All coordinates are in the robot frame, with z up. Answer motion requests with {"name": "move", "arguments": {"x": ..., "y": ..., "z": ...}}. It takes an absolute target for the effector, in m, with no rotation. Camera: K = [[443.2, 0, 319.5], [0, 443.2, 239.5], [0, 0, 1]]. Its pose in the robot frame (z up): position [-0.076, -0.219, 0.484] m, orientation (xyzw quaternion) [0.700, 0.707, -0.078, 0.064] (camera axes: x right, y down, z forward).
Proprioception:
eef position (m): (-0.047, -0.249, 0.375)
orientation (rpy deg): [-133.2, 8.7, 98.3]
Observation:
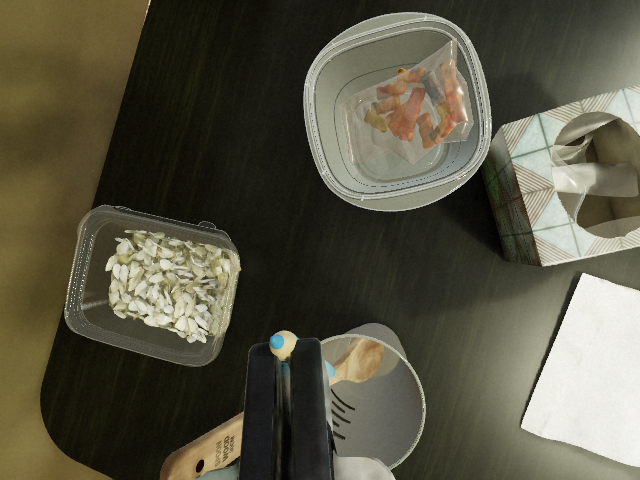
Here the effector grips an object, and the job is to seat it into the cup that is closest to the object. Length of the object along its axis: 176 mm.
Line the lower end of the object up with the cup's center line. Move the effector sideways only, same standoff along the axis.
{"name": "move", "arguments": {"x": -0.010, "y": -0.241, "z": 0.375}}
